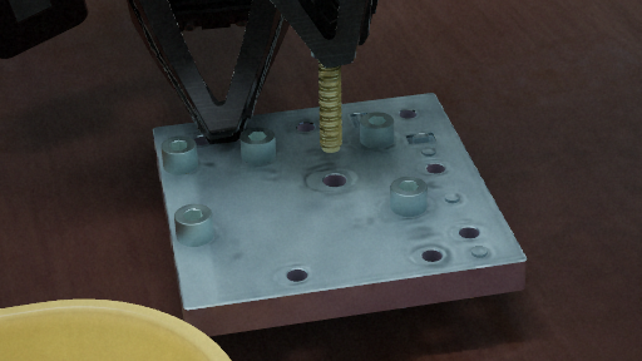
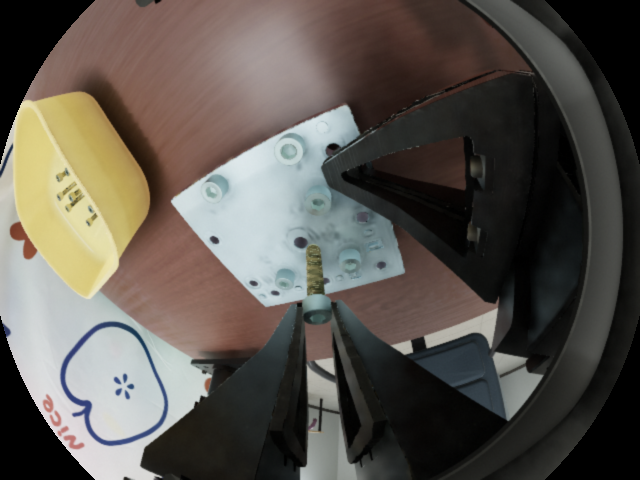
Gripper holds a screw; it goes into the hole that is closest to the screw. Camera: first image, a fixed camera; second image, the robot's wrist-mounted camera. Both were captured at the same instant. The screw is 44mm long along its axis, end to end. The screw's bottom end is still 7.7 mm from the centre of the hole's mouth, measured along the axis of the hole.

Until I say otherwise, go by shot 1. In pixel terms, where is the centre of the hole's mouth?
x=334, y=180

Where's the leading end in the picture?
x=330, y=148

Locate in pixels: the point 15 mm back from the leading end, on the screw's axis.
x=330, y=109

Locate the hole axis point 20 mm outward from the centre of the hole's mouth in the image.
x=333, y=131

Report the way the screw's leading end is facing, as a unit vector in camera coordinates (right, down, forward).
[0.02, 0.89, 0.45]

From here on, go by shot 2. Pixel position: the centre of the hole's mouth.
x=300, y=242

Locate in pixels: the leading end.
x=313, y=248

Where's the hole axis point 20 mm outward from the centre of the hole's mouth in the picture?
x=296, y=268

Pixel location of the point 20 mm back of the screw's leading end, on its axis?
x=315, y=275

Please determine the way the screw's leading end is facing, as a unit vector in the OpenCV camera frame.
[-0.06, -0.63, 0.78]

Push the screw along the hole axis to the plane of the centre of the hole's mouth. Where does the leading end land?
x=314, y=239

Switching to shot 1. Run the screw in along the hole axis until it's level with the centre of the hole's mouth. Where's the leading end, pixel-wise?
x=331, y=167

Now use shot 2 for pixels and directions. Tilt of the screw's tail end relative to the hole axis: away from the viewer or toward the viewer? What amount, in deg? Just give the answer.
2° toward

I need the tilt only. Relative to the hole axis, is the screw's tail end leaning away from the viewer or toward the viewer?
toward

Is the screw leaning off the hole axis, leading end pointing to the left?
yes

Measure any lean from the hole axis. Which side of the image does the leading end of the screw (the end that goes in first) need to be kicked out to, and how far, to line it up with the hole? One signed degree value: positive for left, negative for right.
-6°

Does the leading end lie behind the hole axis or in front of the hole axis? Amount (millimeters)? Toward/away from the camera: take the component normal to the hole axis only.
4.2 mm in front

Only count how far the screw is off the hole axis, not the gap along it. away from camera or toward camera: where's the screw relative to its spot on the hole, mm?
toward camera, 4.2 mm

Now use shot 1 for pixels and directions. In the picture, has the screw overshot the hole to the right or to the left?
It has overshot to the left.

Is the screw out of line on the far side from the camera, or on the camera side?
On the far side from the camera, 8.4 mm.
